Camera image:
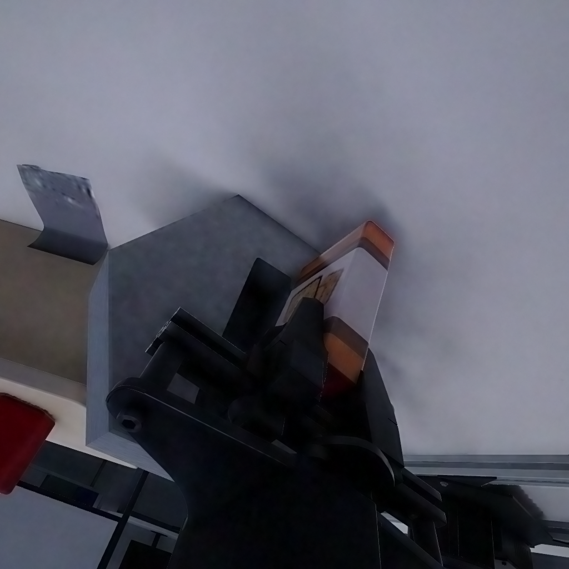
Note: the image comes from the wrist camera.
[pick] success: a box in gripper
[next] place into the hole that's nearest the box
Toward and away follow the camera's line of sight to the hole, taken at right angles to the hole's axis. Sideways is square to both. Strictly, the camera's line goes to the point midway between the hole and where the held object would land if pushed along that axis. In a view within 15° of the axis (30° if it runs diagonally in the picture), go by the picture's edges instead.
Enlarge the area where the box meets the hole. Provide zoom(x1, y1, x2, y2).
zoom(110, 160, 450, 500)
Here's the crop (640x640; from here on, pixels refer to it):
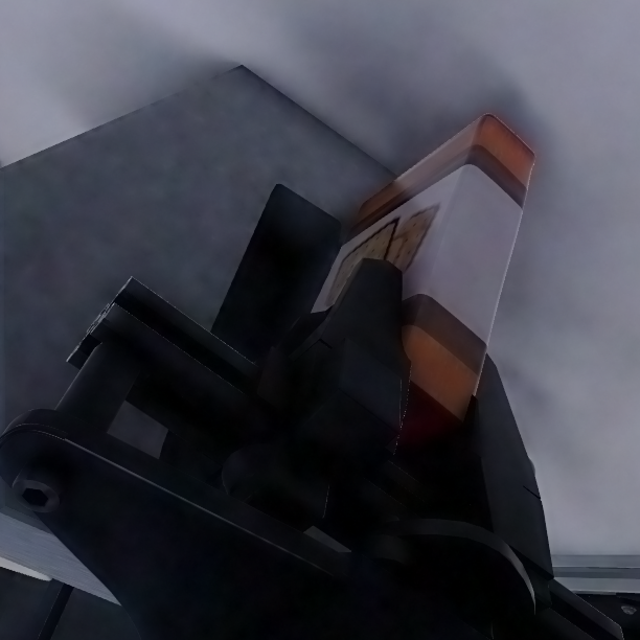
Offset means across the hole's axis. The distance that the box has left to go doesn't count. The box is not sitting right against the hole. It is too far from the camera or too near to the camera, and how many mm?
Too far from the camera, by 18.6 mm.
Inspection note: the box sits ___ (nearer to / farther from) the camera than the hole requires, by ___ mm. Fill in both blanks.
Farther from, 18.6 mm
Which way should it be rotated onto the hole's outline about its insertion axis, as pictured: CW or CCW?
CCW
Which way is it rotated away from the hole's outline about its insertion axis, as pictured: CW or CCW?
CW
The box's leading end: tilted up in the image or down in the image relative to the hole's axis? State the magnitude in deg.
0°
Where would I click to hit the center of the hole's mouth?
(264, 324)
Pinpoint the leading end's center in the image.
(338, 323)
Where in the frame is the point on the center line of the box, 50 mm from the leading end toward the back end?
(482, 243)
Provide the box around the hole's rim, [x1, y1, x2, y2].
[151, 178, 344, 514]
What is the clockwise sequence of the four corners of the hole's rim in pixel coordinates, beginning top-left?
(275, 178), (344, 224), (250, 514), (151, 466)
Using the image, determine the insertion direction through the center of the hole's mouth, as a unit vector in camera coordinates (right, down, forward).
[-0.55, 0.41, 0.72]
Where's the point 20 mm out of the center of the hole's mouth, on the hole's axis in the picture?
(311, 293)
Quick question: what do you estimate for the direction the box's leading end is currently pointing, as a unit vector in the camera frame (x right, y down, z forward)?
[-0.55, 0.41, 0.73]
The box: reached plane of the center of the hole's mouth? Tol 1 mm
yes
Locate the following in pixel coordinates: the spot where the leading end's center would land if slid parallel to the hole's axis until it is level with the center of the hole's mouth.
(336, 324)
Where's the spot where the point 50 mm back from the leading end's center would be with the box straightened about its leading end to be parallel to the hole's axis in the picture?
(482, 241)
